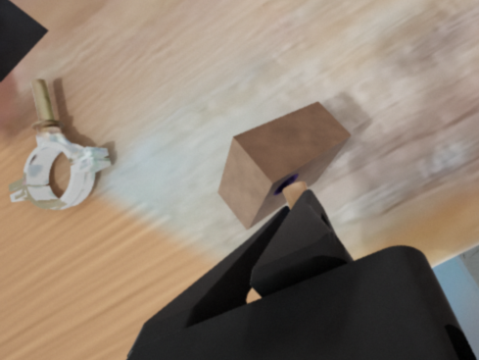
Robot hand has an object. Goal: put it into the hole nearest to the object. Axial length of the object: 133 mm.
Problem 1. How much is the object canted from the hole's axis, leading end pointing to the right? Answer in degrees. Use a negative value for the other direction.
20

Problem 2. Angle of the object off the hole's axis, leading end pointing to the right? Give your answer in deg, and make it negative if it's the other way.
20

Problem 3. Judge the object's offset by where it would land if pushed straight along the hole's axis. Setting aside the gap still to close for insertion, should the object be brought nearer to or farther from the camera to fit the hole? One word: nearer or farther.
farther

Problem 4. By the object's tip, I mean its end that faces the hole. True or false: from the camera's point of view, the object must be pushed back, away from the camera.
True
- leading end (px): (294, 186)
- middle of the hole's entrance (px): (286, 184)
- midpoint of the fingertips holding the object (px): (302, 207)
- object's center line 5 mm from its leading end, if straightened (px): (300, 194)
